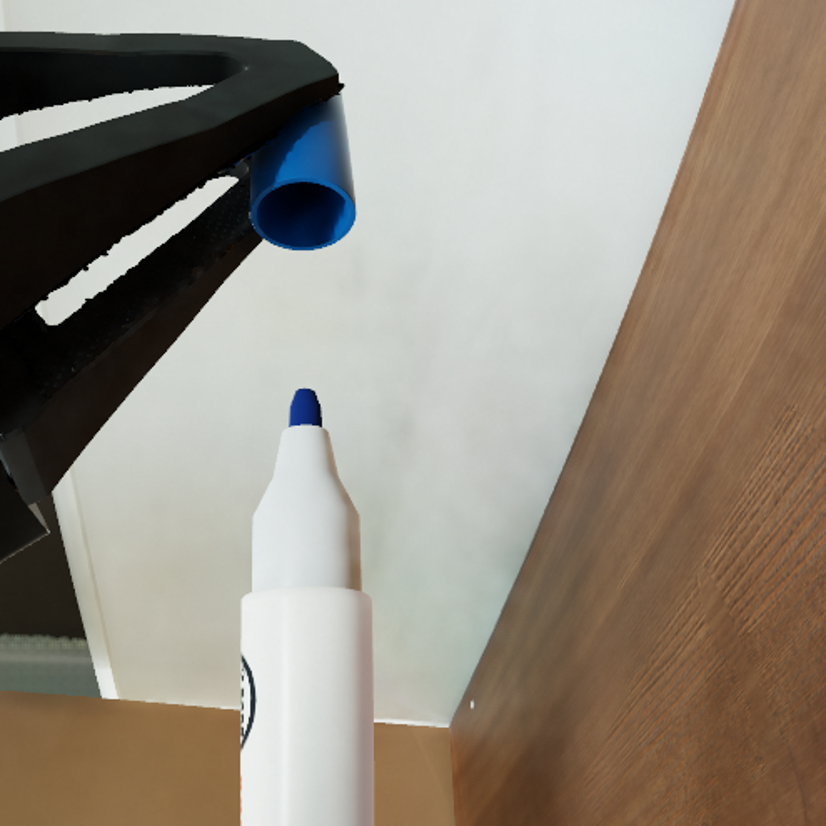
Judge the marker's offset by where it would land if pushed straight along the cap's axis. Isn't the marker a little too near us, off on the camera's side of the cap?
No
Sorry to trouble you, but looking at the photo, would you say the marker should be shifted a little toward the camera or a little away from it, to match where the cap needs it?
toward
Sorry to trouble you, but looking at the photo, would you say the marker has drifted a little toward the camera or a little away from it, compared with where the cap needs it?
away
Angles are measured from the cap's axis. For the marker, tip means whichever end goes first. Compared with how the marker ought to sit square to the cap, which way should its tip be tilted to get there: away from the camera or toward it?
Away from the camera
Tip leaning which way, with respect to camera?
Toward the camera.
